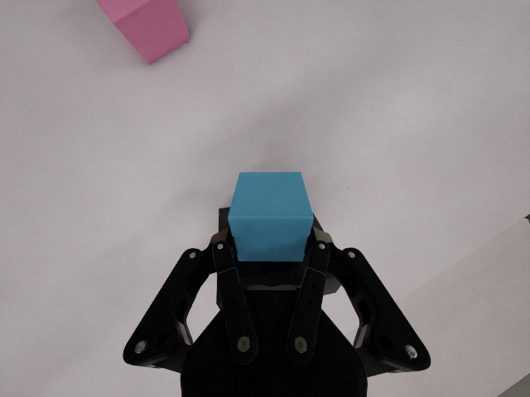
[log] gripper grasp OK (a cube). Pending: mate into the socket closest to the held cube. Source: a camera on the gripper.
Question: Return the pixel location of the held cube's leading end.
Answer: [270, 235]
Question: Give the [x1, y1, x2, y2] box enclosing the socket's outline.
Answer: [228, 217, 299, 280]
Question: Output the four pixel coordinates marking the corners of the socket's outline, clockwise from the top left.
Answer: [228, 225], [280, 217], [299, 266], [230, 280]
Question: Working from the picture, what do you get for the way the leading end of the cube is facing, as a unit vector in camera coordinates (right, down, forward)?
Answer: [0.02, 0.76, 0.65]
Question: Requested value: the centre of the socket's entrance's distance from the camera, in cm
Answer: 17.7 cm
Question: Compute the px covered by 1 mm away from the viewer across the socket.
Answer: 0.8
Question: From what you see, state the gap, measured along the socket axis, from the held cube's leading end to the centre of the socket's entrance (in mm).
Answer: 6 mm
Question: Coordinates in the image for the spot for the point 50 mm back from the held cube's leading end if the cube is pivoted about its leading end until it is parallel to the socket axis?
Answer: [270, 200]
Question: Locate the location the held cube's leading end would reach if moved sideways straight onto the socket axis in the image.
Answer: [259, 240]
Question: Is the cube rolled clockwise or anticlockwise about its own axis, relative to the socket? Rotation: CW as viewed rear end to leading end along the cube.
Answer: Clockwise
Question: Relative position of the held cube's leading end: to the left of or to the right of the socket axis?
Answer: Right
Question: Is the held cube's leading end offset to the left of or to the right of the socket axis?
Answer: Right
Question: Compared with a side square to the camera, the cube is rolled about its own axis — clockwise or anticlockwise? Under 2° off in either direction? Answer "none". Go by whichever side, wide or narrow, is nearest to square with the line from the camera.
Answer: none
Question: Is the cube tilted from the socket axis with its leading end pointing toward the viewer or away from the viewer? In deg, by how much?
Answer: 0°
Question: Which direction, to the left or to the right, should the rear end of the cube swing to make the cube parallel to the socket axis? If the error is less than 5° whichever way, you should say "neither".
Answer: neither
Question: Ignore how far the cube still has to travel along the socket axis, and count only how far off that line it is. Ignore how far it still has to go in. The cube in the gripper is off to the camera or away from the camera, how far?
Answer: Away from the camera, 7 mm.
